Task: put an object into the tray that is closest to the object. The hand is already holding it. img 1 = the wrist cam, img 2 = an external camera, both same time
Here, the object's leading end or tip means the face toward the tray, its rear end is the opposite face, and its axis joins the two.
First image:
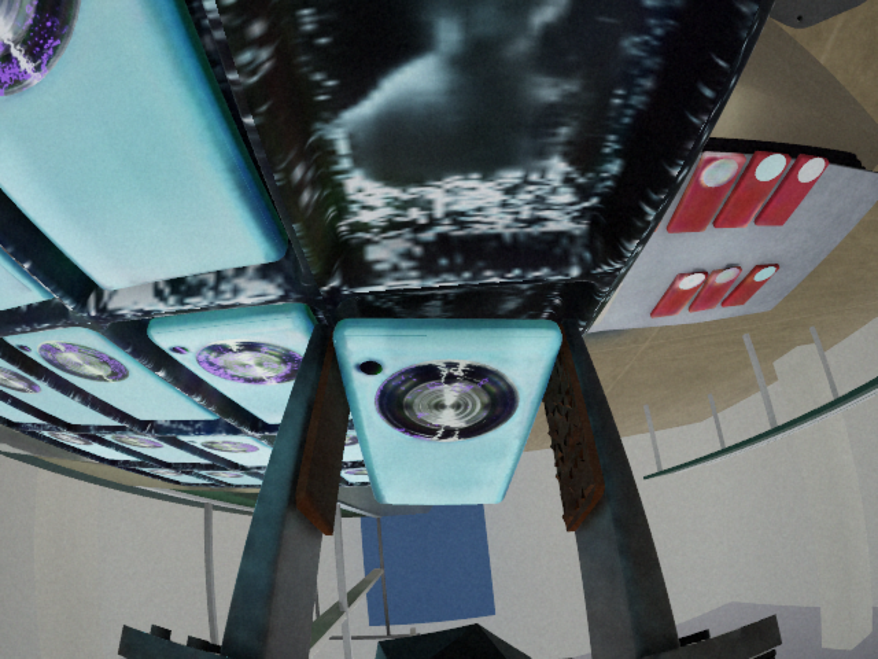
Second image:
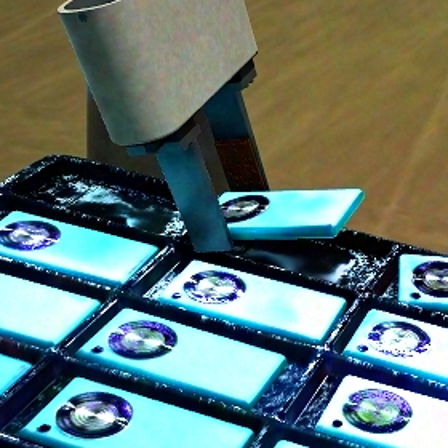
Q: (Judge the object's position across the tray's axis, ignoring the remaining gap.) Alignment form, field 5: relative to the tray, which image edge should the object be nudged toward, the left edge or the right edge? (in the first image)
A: Right edge
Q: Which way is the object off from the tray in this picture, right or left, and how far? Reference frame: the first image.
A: Left, 7.9 mm
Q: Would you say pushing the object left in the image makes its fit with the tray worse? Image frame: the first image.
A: Yes
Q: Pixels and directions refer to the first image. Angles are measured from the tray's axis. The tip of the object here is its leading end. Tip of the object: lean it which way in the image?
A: Left
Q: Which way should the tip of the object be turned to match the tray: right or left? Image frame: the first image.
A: Left
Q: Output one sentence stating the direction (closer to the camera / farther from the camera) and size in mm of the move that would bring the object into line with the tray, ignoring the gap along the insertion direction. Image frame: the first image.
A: Move it 8.2 mm farther from the camera.
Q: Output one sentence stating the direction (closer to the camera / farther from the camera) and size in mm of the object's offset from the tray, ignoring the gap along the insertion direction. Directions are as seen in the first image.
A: The object is 8.2 mm closer to the camera.
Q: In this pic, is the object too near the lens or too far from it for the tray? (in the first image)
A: Too near
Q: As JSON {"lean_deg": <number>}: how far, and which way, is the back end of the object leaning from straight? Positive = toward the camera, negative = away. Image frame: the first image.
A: {"lean_deg": 18}
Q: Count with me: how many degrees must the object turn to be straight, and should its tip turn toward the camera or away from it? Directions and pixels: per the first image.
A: 18 degrees, toward the camera.
